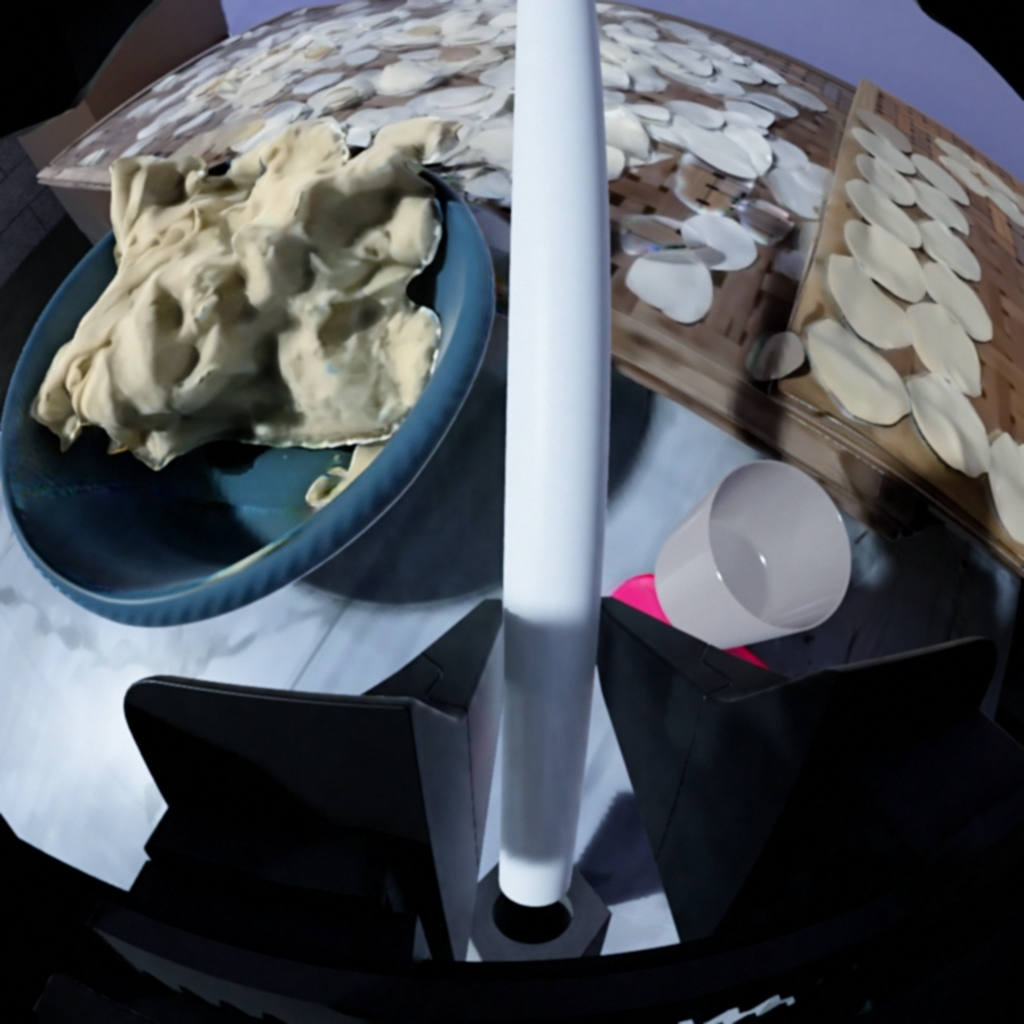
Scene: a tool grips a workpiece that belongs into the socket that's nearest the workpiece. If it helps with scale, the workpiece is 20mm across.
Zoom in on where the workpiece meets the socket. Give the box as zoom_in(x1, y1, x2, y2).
zoom_in(370, 640, 720, 990)
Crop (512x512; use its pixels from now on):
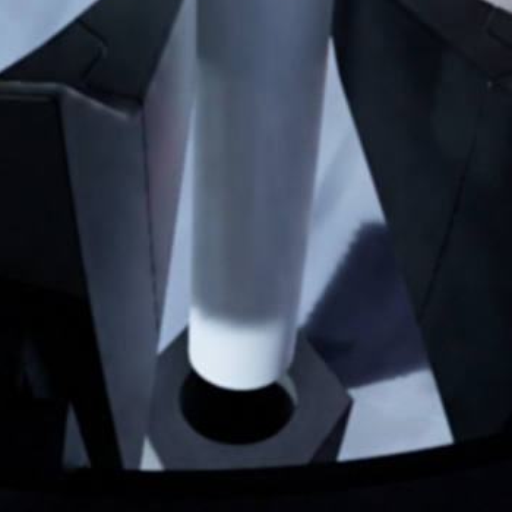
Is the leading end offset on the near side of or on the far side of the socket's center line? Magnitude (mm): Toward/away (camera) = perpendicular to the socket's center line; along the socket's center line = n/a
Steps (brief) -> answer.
Leading end at (241, 352), socket at (237, 397)
Gap along the axis ≈ 8.8 mm
Pushed straight in, it lands at (240, 374)
Its miss has a component of 23.4 px to the far side
Scale that way ≈ 3.9 px/mm
Offset = 23.4 / 3.9 = 6.0 mm
Answer: 6.0 mm to the far side
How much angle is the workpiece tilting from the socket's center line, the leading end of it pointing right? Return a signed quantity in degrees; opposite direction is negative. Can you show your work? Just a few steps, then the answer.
Leading end at (241, 352)
50 mm back along its center line: (255, 157)
If it were straight, that would be at (247, 176)
The difference has a component of 7.1 px right
At about 6.41 px/mm, that's 7.1 / 6.41 = 1.1 mm
Its rear end leans asin(1.1 / 50) = 1° that way, so its leading end points left
Answer: -1
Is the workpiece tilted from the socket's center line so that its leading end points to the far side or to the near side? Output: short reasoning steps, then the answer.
Leading end at (241, 352)
50 mm back along its center line: (255, 157)
If it were straight, that would be at (247, 176)
The difference has a component of 20.3 px to the far side
At about 4.11 px/mm, that's 20.3 / 4.11 = 4.9 mm
Its rear end leans asin(4.9 / 50) = 6° that way, so its leading end points to the near side
Answer: near side
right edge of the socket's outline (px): (296, 398)
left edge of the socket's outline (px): (178, 394)
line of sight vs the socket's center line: 30°
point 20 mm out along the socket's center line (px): (239, 345)
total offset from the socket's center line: 6.0 mm
